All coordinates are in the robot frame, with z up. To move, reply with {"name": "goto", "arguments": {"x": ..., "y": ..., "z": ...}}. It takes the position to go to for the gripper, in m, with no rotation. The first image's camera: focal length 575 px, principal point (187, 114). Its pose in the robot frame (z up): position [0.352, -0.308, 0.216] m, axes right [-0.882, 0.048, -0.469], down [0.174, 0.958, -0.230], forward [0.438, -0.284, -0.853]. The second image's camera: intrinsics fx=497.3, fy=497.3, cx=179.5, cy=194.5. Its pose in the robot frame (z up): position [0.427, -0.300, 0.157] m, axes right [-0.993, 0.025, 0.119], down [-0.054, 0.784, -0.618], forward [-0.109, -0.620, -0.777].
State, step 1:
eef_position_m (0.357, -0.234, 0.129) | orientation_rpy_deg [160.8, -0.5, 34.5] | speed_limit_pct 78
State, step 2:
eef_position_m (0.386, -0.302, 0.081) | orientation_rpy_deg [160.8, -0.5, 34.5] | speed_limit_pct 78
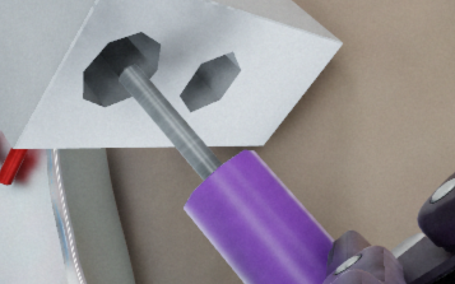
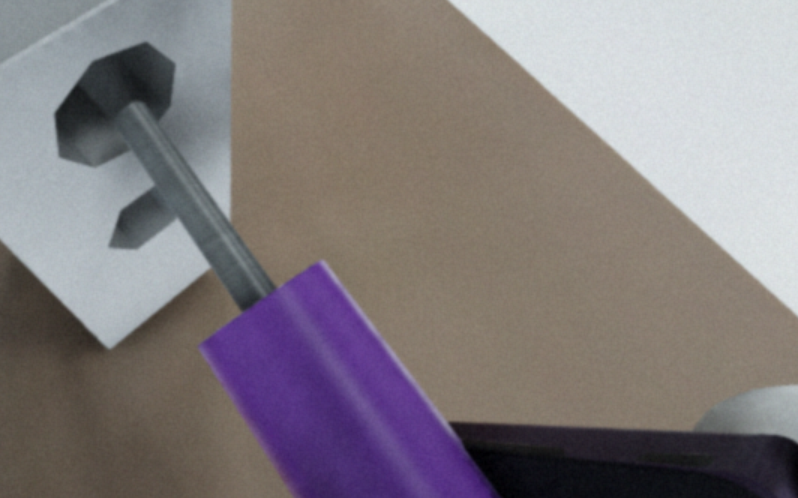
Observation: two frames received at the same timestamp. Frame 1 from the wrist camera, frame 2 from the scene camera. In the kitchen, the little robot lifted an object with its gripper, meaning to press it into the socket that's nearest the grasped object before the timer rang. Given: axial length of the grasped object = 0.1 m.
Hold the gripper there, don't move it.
{"name": "goto", "arguments": {"x": 0.386, "y": -0.302, "z": 0.081}}

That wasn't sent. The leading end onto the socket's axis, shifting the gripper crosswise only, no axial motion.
{"name": "goto", "arguments": {"x": 0.387, "y": -0.301, "z": 0.081}}

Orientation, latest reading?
[160.8, -0.5, 34.5]

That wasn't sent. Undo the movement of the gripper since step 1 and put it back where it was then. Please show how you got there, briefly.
Now at (0.386, -0.302, 0.081)
Move by (-0.029, 0.068, 0.048)
x: 0.386 - 0.029 = 0.357
y: -0.302 + 0.068 = -0.234
z: 0.081 + 0.048 = 0.129
=> {"name": "goto", "arguments": {"x": 0.357, "y": -0.234, "z": 0.129}}
